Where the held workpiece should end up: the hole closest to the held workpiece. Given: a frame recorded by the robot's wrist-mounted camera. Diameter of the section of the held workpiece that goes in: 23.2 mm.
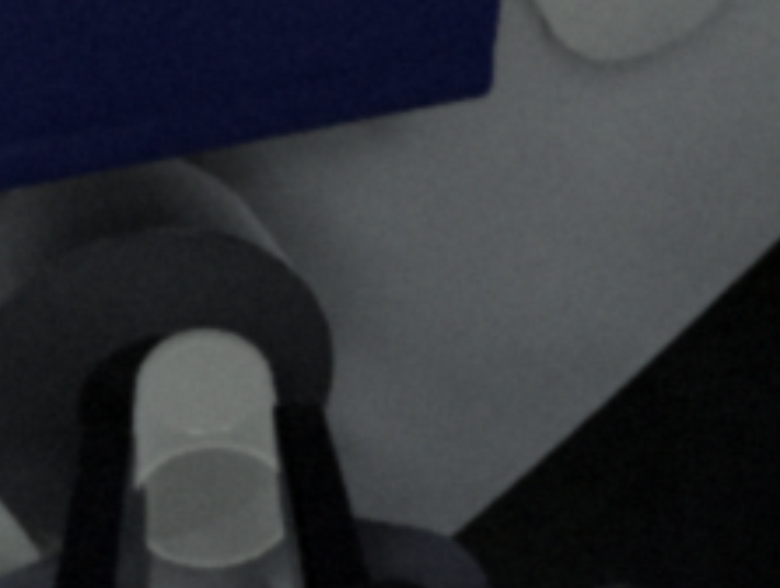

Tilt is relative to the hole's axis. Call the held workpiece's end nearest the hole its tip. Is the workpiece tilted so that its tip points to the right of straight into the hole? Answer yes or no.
yes
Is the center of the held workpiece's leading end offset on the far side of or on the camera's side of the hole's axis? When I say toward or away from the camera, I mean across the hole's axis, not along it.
Camera's side
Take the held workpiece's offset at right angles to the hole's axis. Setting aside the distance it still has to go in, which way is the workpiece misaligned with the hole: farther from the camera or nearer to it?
Nearer
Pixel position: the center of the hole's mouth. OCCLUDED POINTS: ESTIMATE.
[157, 403]
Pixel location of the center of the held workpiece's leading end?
[204, 383]
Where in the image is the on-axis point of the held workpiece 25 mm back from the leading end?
[210, 488]
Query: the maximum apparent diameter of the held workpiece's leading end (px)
134 px
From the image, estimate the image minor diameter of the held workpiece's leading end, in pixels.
108 px
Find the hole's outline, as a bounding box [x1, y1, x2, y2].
[77, 335, 233, 466]
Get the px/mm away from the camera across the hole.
4.5
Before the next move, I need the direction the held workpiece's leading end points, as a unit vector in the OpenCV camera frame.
[-0.04, -0.51, 0.86]
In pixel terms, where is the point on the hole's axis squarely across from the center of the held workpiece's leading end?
[163, 422]
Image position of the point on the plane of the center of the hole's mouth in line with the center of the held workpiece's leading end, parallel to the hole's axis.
[196, 365]
